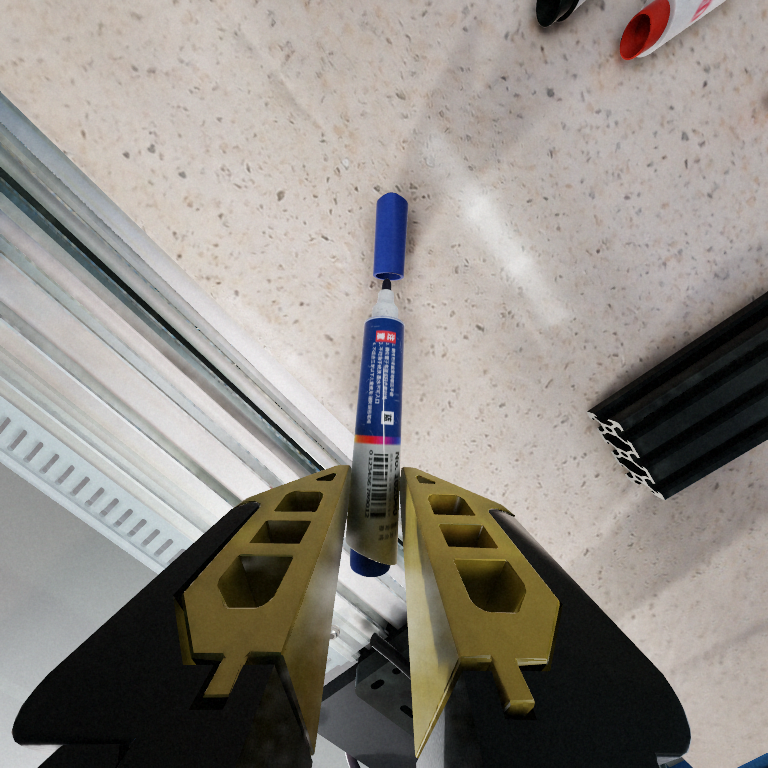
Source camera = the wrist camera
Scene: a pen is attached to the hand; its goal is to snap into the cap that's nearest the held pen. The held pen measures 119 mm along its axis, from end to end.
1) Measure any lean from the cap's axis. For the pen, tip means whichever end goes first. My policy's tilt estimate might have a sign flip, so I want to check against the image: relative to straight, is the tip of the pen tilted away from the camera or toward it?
The tip is tilted away from the camera.
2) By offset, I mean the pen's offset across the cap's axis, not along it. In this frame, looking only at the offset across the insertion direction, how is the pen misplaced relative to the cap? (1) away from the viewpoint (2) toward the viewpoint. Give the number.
2
